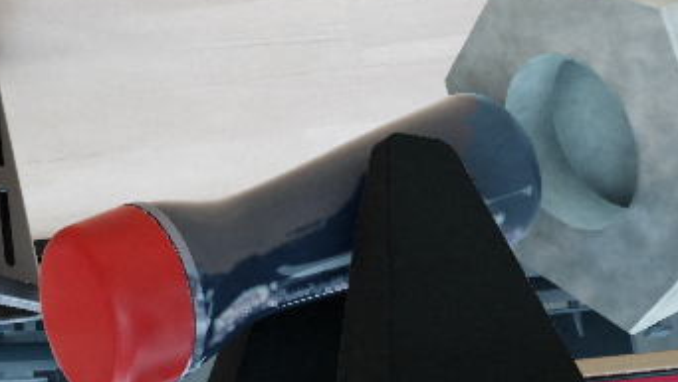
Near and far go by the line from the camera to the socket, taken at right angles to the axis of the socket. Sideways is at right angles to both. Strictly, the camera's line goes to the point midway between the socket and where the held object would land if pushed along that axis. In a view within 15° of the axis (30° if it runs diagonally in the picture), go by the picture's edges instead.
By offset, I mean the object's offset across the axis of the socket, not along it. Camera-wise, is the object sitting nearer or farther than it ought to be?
farther
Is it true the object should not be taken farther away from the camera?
Yes
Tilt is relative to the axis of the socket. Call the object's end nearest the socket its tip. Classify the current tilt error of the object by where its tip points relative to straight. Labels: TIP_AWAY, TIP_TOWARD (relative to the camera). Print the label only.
TIP_AWAY
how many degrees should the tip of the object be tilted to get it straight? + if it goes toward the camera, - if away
+10°
